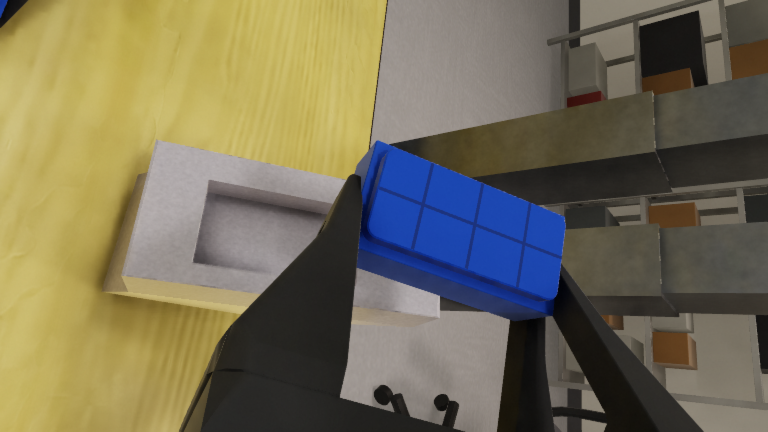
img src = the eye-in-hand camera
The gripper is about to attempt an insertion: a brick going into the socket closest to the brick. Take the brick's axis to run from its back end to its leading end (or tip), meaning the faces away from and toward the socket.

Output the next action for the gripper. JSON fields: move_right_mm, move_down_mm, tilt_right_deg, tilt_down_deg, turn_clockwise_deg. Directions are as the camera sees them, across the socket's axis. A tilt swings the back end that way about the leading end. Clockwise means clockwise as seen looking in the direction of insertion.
{"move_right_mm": -37.3, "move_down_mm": -21.5, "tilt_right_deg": 1, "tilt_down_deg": -4, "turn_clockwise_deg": -10}
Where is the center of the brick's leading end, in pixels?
[437, 243]
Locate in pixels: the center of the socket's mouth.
[283, 233]
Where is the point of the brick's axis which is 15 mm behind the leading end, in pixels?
[459, 232]
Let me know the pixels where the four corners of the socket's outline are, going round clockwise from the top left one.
[208, 179], [362, 209], [356, 286], [191, 262]
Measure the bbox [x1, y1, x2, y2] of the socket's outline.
[191, 179, 362, 286]
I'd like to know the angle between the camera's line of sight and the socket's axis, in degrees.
20
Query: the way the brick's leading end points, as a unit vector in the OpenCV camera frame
[-0.34, 0.27, 0.90]
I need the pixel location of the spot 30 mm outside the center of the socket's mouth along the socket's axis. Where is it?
[297, 210]
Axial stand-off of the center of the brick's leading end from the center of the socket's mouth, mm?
72 mm
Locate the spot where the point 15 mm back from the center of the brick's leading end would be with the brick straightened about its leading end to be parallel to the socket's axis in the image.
[459, 229]
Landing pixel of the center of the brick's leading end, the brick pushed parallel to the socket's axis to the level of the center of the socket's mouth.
[364, 289]
